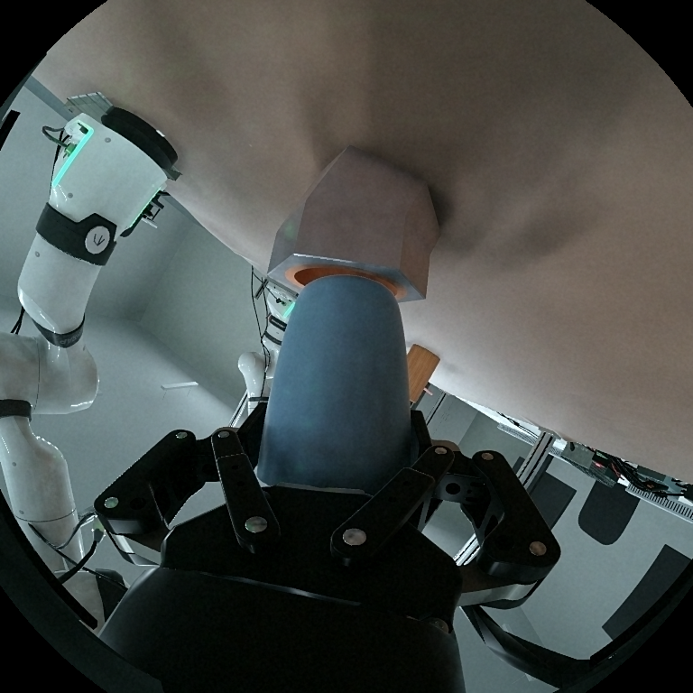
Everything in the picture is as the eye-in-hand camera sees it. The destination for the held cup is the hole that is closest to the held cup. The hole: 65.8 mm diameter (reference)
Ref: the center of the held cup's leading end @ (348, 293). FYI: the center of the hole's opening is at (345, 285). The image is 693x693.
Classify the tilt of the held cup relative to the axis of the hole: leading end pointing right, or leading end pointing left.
left

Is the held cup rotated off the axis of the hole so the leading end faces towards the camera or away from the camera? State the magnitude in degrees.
away, 13°

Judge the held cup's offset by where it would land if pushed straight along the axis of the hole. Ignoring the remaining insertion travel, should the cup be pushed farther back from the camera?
Yes.

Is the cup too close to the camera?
Yes.
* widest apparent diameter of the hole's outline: 104 px
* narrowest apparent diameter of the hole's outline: 28 px
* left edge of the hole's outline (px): (294, 278)
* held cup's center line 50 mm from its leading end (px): (341, 377)
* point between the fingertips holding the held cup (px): (340, 416)
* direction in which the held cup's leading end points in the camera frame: [0.08, -0.96, 0.27]
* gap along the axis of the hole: 7.4 mm
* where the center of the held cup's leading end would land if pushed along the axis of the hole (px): (350, 281)
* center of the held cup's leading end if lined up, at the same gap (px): (343, 297)
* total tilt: 13°
